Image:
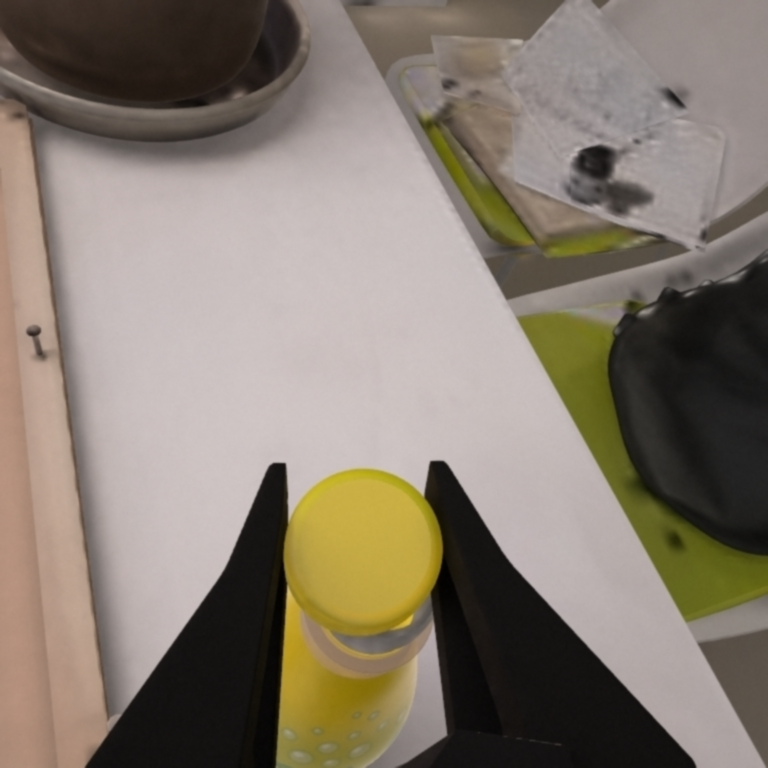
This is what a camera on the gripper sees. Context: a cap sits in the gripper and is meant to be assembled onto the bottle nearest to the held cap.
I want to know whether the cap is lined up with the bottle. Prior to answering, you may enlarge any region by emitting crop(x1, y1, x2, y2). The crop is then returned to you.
crop(230, 410, 520, 700)
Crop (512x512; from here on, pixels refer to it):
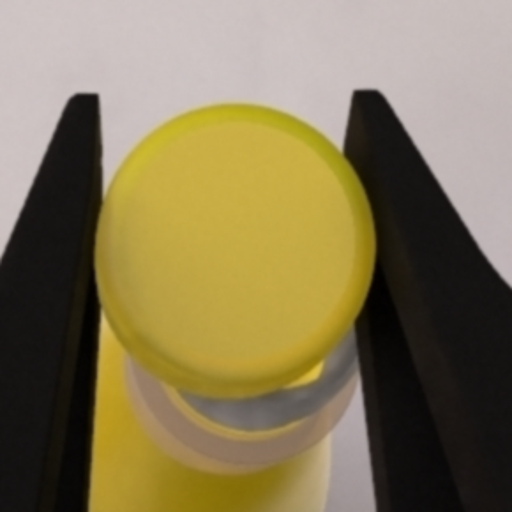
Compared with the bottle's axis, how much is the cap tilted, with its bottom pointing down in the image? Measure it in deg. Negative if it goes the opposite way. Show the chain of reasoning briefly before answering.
Bottom at (228, 259)
10 mm back along its center line: (233, 247)
If it were straight, that would be at (246, 227)
The difference has a component of 20.3 px down in the image
At about 8.55 px/mm, that's 20.3 / 8.55 = 2.4 mm
Its upper end leans asin(2.4 / 10) = 14° that way, so its bottom points up in the image
Answer: -14
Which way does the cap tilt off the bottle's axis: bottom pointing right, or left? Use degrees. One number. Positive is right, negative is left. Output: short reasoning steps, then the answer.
Bottom at (228, 259)
10 mm back along its center line: (233, 247)
If it were straight, that would be at (246, 227)
The difference has a component of 12.1 px left
At about 8.83 px/mm, that's 12.1 / 8.83 = 1.4 mm
Its upper end leans asin(1.4 / 10) = 8° that way, so its bottom points right
Answer: +8
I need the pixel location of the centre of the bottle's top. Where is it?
(273, 301)
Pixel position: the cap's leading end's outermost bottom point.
(223, 399)
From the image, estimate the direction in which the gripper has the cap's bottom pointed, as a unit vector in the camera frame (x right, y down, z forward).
[-0.09, 0.35, 0.93]
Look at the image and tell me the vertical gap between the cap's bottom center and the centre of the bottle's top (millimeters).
11.9
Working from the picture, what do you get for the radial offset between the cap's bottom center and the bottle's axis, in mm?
8.4
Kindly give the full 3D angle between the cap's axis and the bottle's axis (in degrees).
16
